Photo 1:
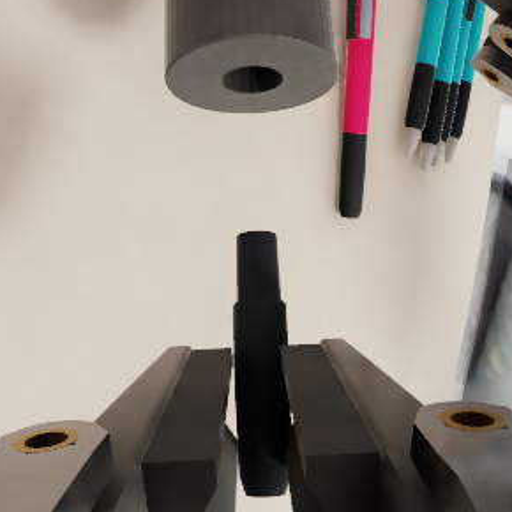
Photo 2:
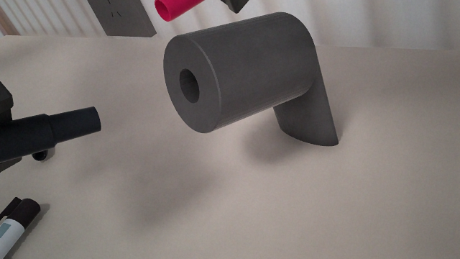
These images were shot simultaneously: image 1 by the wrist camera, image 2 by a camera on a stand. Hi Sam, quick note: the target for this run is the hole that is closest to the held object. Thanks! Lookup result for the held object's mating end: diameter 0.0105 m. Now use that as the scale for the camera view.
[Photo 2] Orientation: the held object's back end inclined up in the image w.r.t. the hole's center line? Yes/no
Yes
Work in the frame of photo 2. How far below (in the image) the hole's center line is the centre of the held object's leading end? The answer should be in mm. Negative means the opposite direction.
+0.9
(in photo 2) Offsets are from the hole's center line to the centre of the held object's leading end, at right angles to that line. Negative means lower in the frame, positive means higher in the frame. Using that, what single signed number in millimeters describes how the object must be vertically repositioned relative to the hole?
+0.9 mm
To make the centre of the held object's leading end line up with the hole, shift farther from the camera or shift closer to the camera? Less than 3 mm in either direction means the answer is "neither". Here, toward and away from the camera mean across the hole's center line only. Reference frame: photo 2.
neither
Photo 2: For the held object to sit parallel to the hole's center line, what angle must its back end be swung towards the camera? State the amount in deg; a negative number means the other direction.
+3
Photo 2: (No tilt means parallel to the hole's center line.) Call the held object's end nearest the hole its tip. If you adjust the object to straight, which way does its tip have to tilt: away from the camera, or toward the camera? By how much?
Away from the camera, 3 degrees
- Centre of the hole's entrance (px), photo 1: [252, 80]
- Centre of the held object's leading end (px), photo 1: [256, 236]
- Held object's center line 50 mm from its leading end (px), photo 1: [266, 491]
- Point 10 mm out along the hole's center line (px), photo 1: [254, 121]
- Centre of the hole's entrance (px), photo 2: [189, 86]
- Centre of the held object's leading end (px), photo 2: [96, 118]
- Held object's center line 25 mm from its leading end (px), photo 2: [7, 140]
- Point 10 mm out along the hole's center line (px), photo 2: [164, 94]
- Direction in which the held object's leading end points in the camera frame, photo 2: [0.82, -0.26, 0.51]
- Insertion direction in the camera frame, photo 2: [0.78, -0.32, 0.54]
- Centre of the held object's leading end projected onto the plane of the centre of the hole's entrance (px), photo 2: [189, 88]
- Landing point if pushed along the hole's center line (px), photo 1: [249, 81]
